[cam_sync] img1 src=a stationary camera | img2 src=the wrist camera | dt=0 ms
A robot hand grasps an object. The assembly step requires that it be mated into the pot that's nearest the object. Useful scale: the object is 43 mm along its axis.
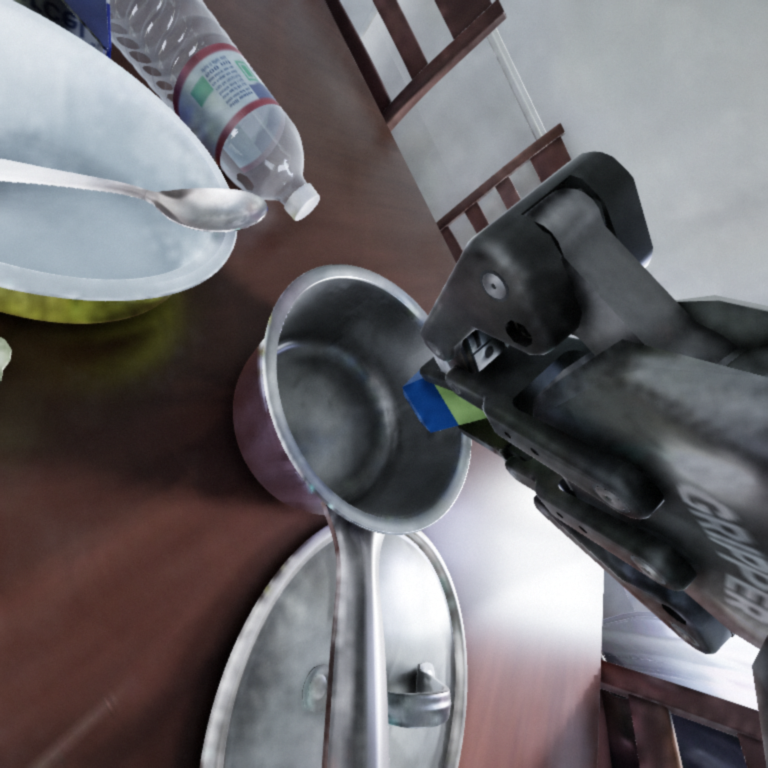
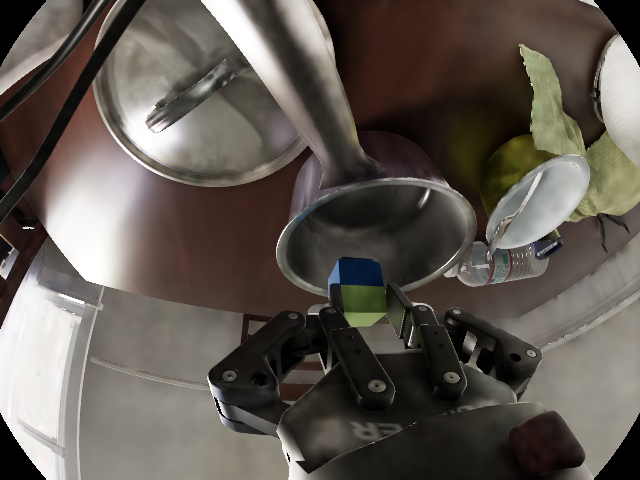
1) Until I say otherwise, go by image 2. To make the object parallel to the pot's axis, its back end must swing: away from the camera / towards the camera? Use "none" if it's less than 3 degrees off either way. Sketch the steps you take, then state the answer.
Leading end at (352, 266)
30 mm back along its center line: (356, 302)
If it were straight, that would be at (356, 302)
The difference has a component of 0.1 px away from the camera
At about 0.51 px/mm, that's 0.1 / 0.51 = 0.2 mm
Its back end leans asin(0.2 / 30) = 0° that way
Answer: none
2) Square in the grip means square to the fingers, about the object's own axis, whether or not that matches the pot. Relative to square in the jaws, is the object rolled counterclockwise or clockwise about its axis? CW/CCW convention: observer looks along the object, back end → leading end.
clockwise
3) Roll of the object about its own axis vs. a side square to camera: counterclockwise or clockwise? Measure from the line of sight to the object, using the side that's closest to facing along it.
clockwise
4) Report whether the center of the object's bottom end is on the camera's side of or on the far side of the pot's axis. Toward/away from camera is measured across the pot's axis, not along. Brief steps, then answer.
Image 2: leading end at (352, 266), pot at (379, 256)
Image 1: leading end at (421, 399), pot at (393, 386)
Let g be the gap along the axis, d the offset away from image 2's camera, and s the offset to the right in image 2
s ≈ -21.9 mm
In image 2 it looks 3.6 mm out along the axis: 0.86 g + 0.51 d + 0.03 s = 3.6
In image 1 it looks 14.5 mm across the axis (down is positive): -0.61 d - 0.79 s = 14.5
Solving: g = 2.2 mm, d = 4.6 mm
Answer: far side
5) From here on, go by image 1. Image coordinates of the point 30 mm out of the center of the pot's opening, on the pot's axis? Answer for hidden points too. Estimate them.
(433, 367)
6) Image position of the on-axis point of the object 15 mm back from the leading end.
(441, 391)
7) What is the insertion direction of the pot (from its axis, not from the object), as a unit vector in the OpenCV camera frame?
[-0.68, 0.32, 0.66]
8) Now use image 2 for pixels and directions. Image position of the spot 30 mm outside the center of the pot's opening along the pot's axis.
(386, 292)
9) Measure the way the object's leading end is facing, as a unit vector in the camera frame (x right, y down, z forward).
[-0.03, -0.81, 0.58]
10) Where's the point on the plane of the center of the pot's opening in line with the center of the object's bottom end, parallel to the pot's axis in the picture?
(352, 263)
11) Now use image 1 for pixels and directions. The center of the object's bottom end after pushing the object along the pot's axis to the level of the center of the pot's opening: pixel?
(418, 400)
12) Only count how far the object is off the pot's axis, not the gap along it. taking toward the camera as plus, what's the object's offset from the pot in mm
-17.8 mm
